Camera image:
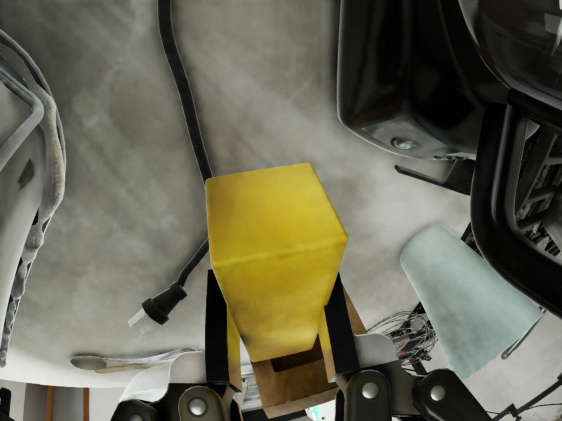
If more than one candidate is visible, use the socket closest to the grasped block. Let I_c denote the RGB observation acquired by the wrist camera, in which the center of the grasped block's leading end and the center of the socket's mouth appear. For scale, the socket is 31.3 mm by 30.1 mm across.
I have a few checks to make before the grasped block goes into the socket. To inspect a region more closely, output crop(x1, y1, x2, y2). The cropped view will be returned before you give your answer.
crop(80, 90, 410, 420)
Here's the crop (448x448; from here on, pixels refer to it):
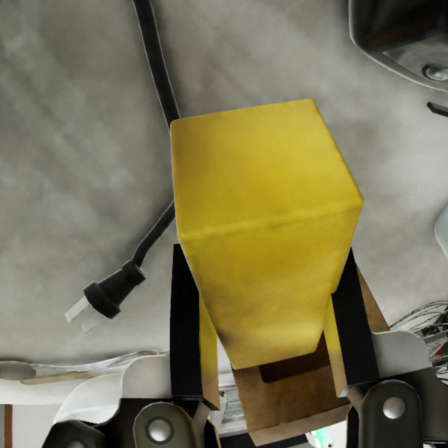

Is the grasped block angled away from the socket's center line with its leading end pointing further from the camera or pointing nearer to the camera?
further

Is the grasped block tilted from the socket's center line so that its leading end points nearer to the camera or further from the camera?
further

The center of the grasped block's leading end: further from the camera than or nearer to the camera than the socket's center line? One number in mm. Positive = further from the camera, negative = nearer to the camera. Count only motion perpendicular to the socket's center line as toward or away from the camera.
0.2

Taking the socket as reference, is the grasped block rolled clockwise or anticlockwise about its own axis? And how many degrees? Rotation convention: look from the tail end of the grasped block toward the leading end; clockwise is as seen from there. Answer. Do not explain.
2° clockwise

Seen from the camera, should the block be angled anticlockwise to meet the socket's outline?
Yes

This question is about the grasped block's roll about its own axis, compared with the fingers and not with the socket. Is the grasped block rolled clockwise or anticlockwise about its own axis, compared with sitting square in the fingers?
anticlockwise

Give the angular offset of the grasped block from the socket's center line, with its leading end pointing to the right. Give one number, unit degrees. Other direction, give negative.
-1

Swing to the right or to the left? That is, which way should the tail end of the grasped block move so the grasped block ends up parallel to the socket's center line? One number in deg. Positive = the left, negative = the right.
1

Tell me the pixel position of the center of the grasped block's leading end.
(266, 326)

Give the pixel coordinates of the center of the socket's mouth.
(294, 335)

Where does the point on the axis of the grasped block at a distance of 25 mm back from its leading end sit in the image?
(264, 298)

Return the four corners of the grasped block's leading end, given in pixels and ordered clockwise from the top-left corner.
(219, 299), (295, 284), (316, 352), (233, 370)

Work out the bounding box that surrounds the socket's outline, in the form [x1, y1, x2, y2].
[243, 291, 350, 383]

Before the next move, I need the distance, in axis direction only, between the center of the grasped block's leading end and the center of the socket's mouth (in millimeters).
8.0

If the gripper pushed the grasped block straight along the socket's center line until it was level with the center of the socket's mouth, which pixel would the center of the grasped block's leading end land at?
(267, 335)

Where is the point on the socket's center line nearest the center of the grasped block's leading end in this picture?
(295, 325)
